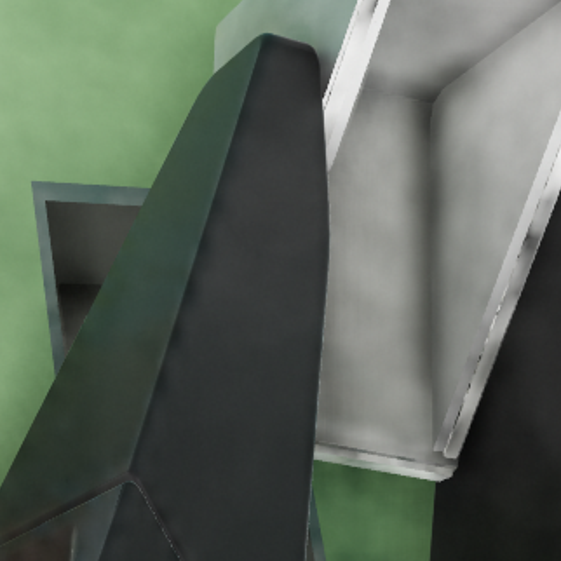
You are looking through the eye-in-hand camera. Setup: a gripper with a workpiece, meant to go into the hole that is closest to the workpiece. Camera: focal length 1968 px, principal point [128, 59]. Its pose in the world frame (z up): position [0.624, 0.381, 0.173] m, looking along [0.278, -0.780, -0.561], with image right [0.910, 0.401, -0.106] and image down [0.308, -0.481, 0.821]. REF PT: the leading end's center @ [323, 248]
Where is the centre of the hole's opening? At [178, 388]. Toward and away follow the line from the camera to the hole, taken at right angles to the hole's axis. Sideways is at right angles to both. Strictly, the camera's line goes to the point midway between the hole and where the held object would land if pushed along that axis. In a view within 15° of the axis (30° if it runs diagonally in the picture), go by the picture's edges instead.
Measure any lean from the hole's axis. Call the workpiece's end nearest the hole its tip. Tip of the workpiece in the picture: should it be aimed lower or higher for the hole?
lower
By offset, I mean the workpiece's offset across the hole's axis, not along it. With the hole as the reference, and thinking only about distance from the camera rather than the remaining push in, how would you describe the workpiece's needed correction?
Closer to the camera
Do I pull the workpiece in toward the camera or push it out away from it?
Pull it in toward the camera, 2.0 mm.
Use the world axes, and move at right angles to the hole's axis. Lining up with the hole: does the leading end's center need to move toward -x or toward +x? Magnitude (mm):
0.5 mm -x
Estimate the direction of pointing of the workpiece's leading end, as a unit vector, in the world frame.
[0.01, -0.99, -0.10]
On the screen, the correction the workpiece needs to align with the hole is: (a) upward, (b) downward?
(b) downward
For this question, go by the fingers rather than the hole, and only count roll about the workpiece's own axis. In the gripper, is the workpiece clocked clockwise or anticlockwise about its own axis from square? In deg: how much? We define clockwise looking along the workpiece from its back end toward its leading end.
1° anticlockwise
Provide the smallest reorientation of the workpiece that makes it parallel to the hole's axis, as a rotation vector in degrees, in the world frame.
[-6, 0, 0]
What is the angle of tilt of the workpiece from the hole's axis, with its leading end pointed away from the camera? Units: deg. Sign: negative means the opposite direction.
5
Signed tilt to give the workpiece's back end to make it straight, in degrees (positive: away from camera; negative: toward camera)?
+5°
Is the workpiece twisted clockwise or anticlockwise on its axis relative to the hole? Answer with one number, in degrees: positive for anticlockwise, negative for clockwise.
-10
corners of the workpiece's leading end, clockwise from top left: [215, 26], [434, 81], [438, 484], [196, 441]
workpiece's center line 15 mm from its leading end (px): [430, 176]
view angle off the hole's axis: 33°
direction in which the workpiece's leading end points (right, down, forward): [-0.38, 0.40, 0.83]
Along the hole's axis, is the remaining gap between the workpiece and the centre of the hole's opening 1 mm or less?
no
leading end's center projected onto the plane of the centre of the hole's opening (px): [186, 365]
